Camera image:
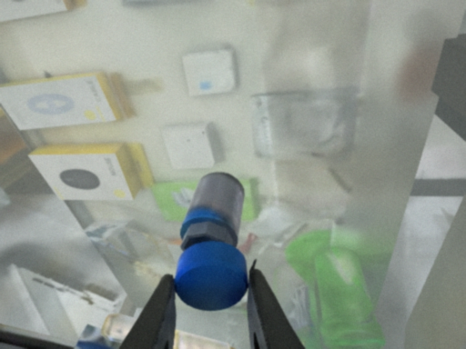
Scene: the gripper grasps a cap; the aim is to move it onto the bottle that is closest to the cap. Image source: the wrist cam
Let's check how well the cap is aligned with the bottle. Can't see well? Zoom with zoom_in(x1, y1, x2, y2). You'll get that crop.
zoom_in(150, 190, 290, 330)
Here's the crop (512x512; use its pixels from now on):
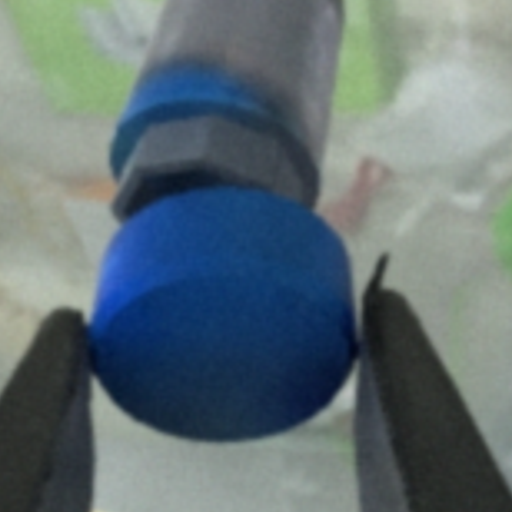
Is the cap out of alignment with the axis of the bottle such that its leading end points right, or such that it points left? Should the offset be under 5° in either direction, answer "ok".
left
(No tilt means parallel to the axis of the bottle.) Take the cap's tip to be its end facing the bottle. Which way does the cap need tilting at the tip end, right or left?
Right
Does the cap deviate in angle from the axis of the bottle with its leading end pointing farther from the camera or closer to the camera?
farther
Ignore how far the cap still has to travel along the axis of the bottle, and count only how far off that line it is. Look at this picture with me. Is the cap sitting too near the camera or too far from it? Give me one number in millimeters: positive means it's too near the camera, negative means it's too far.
+2.5 mm
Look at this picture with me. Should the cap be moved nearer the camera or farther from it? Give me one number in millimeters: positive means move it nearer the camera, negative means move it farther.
-2.5 mm
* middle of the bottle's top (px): (201, 222)
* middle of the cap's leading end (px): (226, 281)
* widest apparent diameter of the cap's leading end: 254 px
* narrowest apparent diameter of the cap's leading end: 177 px
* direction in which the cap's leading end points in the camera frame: [-0.04, -0.50, 0.87]
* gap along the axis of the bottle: 8.1 mm
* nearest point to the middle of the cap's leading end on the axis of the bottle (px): (185, 286)
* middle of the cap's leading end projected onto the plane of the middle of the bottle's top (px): (240, 217)
